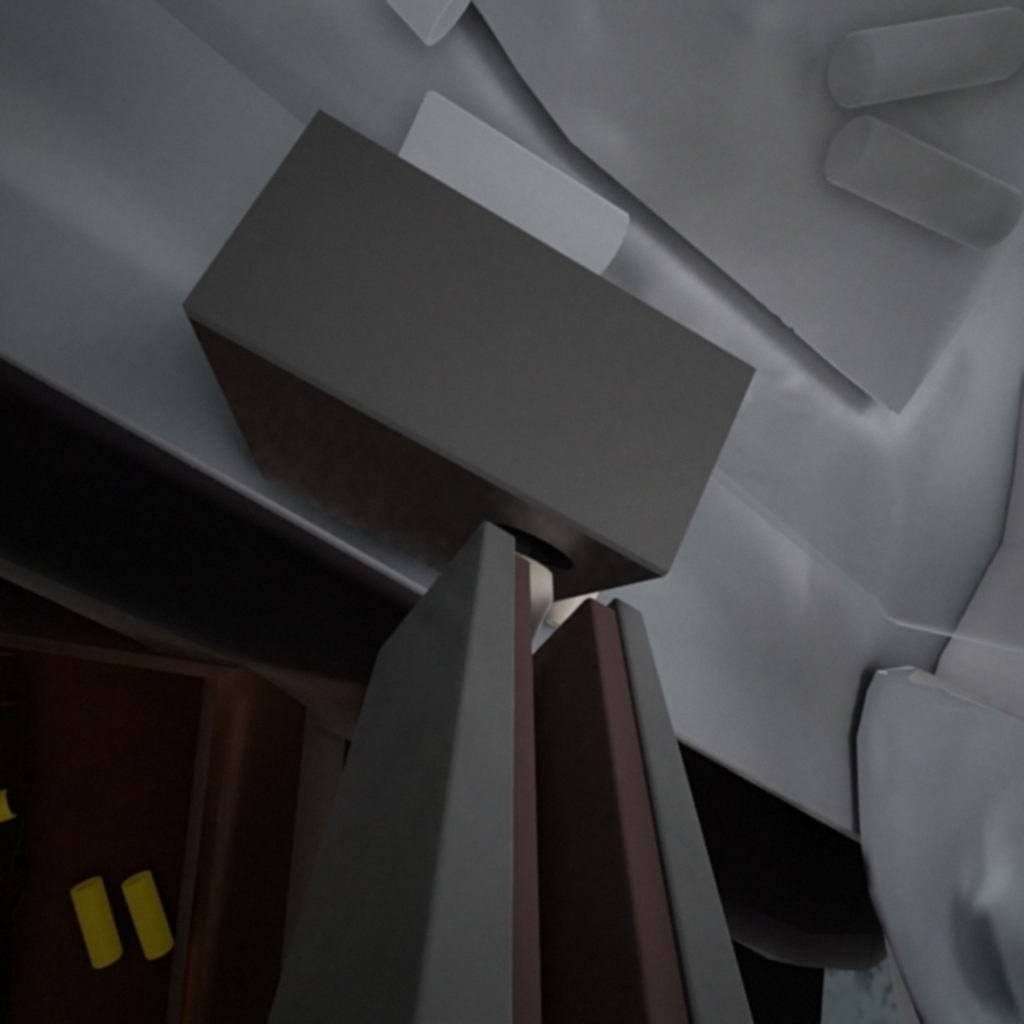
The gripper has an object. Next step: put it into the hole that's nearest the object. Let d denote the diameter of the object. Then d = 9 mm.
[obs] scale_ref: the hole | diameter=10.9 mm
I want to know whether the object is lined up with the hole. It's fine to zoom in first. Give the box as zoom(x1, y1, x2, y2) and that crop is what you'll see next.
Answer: zoom(450, 470, 640, 660)
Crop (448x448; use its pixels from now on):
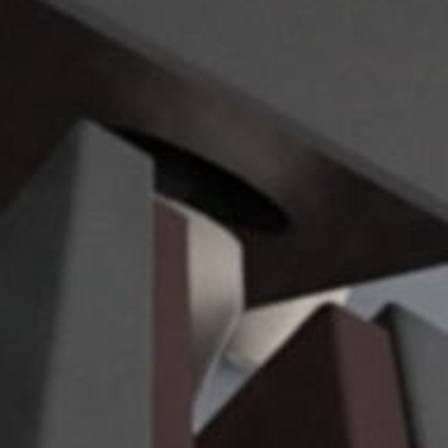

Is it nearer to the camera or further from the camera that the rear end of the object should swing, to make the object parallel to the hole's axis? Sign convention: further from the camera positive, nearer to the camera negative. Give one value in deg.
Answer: 1

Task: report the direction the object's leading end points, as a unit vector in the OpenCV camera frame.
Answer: [0.43, -0.86, 0.27]

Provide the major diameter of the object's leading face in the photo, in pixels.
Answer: 159

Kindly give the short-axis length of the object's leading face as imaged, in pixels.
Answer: 36

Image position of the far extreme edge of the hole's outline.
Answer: (181, 204)

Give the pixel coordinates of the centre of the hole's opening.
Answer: (192, 181)

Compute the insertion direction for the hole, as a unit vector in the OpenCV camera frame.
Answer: [0.44, -0.86, 0.26]

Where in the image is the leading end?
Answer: (180, 210)

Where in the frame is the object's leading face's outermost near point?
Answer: (188, 193)

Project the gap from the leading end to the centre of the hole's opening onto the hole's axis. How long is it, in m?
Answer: 0.0020 m

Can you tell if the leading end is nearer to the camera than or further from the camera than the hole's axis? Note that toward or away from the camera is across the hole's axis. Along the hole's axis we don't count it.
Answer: nearer

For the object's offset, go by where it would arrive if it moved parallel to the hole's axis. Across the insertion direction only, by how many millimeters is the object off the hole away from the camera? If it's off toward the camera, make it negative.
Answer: -1.8 mm
